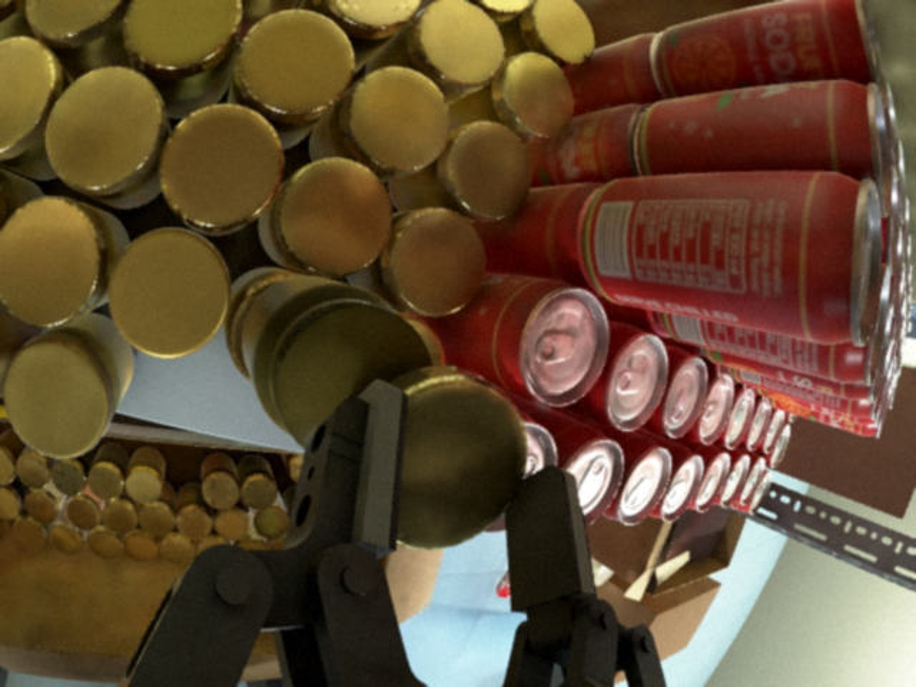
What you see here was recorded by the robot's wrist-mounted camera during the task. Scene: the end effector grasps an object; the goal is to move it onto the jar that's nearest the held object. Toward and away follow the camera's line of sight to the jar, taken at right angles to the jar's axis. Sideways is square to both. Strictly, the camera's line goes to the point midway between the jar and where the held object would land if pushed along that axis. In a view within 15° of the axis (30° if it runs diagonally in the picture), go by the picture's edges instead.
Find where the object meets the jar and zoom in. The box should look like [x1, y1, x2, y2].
[150, 170, 620, 640]
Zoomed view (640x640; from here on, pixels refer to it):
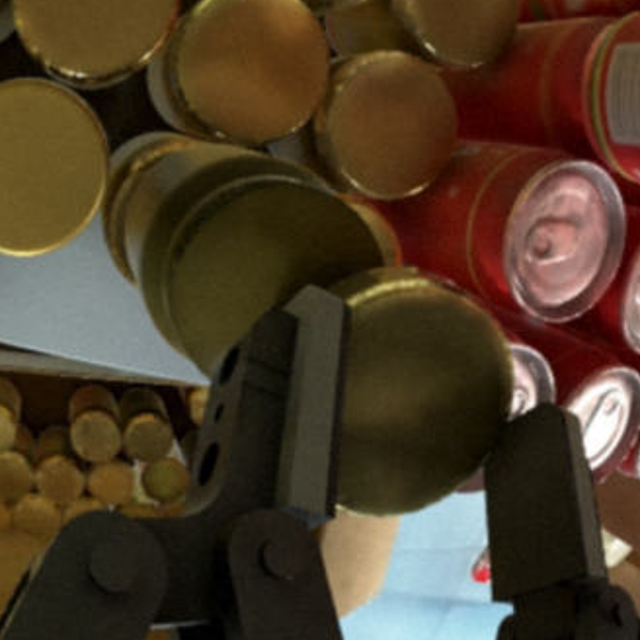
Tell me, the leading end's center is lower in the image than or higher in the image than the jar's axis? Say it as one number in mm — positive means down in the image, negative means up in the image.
0.7
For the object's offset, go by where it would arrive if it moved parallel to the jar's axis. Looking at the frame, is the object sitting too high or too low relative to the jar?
Too low
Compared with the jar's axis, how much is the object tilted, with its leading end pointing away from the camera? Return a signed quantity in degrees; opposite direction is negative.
6
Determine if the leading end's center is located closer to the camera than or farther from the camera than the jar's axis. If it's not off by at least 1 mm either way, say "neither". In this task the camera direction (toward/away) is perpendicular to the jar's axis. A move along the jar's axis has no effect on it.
farther
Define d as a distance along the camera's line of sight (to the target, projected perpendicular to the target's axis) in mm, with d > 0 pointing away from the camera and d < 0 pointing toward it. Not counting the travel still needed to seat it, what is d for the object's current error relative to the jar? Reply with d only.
27.0
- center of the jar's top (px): (285, 298)
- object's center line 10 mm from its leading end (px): (407, 408)
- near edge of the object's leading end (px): (296, 312)
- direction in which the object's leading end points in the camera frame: [-0.43, -0.13, 0.89]
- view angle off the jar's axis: 25°
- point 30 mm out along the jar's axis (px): (351, 355)
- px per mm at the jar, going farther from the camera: 4.8
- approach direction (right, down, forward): [-0.51, -0.19, 0.84]
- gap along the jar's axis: 7.0 mm
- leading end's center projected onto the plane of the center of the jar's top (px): (371, 376)
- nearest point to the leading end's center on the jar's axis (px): (298, 309)
